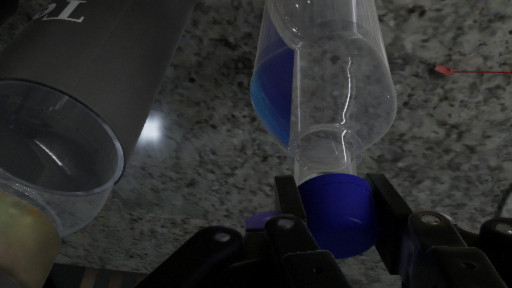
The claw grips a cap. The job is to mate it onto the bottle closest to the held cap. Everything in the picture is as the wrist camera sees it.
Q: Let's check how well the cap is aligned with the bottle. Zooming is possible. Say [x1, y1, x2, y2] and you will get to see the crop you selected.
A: [240, 110, 400, 270]
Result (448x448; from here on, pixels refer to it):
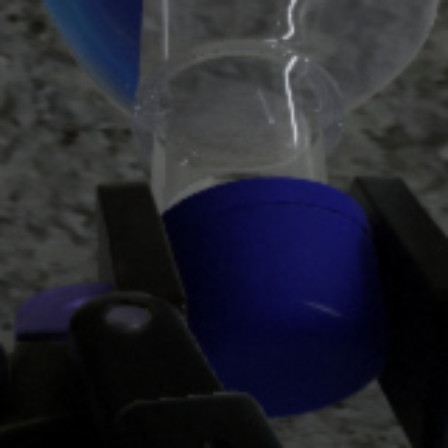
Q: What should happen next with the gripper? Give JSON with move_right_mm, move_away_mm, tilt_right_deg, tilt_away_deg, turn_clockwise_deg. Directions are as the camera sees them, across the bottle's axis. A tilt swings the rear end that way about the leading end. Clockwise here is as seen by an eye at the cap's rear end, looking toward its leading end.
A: {"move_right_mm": -2.0, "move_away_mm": 5.3, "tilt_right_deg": -6, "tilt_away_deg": -7, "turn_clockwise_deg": 0}
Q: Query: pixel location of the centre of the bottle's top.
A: (239, 225)
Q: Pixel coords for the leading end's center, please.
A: (254, 240)
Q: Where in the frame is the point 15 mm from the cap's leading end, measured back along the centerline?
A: (271, 342)
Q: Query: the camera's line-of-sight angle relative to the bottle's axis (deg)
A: 49.7°
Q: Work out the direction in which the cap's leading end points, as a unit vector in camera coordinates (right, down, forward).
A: [-0.03, -0.77, 0.64]
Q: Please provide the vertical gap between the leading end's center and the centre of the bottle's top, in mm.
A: 7 mm
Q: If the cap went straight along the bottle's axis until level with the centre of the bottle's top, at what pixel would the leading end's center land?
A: (253, 200)
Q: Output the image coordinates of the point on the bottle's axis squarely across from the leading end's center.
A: (240, 266)
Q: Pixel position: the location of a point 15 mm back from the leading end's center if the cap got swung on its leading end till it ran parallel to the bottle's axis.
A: (258, 334)
